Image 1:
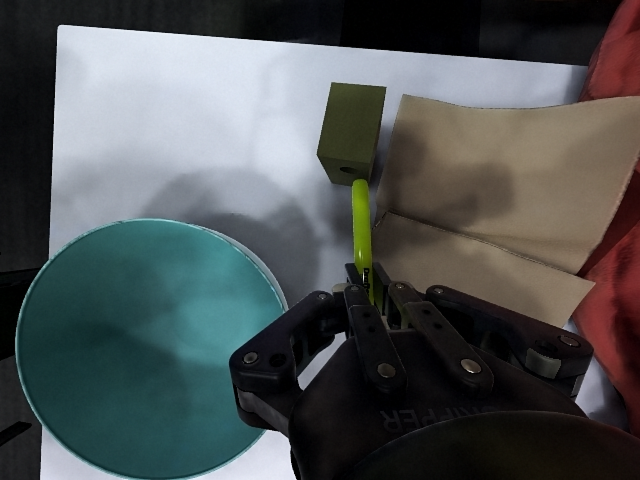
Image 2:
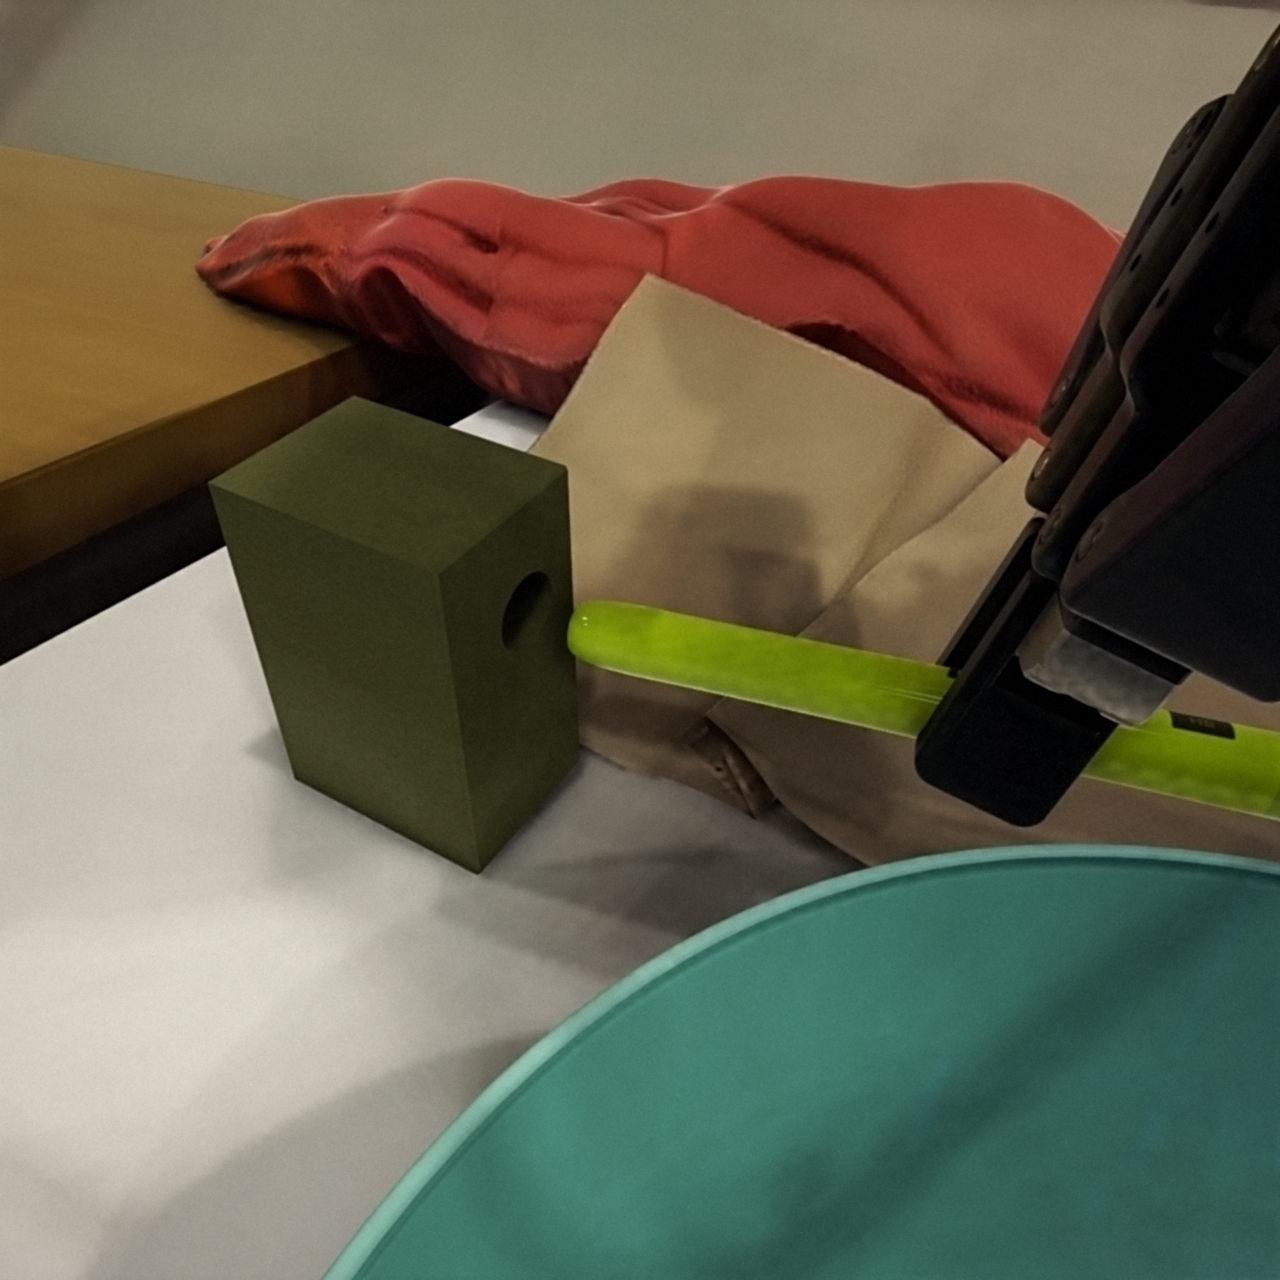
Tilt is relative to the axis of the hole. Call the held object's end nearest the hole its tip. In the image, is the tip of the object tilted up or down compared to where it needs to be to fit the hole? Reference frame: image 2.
down
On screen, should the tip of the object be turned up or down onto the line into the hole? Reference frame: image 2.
up
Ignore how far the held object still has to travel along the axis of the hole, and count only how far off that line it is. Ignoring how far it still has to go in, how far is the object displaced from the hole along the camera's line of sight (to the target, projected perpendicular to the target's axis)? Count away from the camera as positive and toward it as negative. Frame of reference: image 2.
+10.3 mm
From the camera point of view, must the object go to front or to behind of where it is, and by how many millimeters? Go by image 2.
To front, 10.3 mm
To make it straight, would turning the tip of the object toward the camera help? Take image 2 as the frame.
No
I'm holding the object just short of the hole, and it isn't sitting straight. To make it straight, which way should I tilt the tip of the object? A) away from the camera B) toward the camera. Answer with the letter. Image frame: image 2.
A
